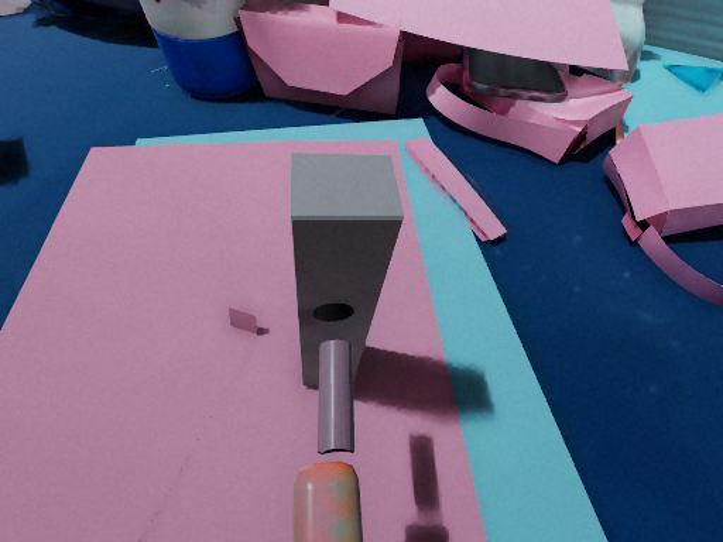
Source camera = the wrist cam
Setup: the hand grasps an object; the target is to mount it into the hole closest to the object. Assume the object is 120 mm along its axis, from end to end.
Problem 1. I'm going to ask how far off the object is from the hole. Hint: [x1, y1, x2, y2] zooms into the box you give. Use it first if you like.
[200, 230, 460, 490]
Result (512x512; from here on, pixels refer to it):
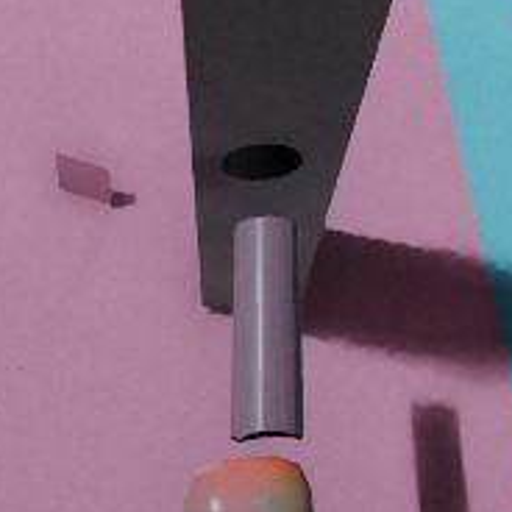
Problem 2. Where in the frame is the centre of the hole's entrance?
x=262, y=163
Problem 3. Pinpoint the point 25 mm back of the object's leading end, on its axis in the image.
x=274, y=428
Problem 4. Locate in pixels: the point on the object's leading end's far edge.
x=267, y=238
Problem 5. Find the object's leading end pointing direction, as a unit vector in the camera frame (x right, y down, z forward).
[-0.07, -0.85, 0.53]
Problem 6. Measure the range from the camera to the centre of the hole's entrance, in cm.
10.7 cm
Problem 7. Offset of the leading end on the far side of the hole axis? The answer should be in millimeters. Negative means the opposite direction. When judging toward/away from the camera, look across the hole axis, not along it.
-2.6
